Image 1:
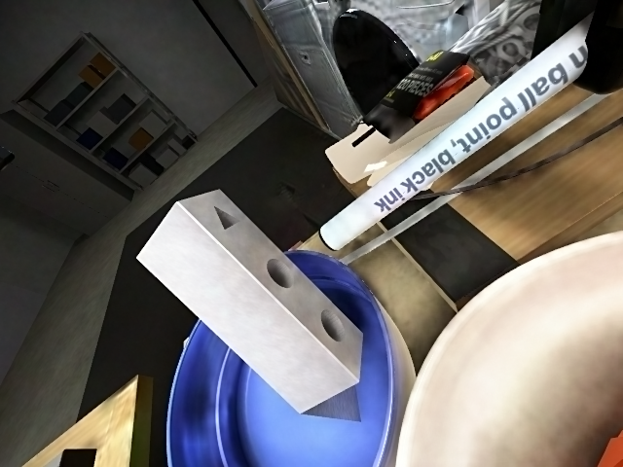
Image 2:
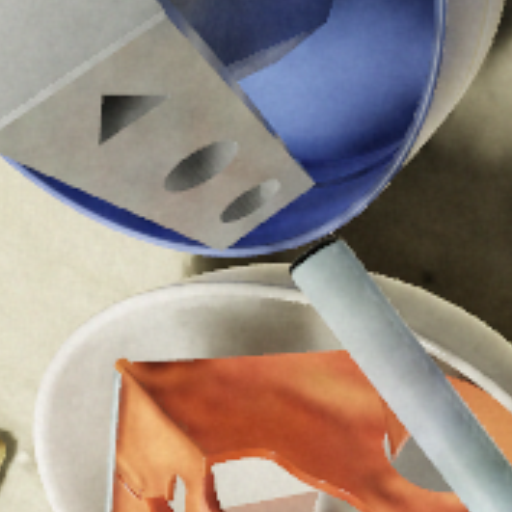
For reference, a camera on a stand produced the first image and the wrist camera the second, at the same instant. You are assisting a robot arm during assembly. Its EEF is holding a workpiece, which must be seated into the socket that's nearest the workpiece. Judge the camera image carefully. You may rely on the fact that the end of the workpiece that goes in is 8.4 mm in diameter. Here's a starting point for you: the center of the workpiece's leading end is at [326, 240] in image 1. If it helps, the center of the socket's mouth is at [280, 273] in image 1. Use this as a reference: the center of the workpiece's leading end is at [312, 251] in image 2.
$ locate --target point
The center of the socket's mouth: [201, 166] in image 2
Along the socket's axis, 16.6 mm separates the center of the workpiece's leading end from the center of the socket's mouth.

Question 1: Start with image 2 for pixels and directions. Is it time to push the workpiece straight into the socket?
Not yet. Tilt the workpiece's tail end 4° nearer to the camera, pivoting on its leading end. Move the workpiece 4 mm to the left and 2 mm nearer to the camera. Then push it straight in.
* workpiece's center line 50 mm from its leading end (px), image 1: [495, 113]
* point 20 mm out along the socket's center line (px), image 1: [326, 232]
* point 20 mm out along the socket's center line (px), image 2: [298, 289]
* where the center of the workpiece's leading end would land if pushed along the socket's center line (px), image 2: [234, 152]
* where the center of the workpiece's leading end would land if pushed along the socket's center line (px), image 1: [290, 272]
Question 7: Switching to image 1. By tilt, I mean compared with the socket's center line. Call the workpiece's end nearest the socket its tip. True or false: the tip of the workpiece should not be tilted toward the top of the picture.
True
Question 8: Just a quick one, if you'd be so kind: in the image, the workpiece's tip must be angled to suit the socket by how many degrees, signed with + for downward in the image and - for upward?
+4°
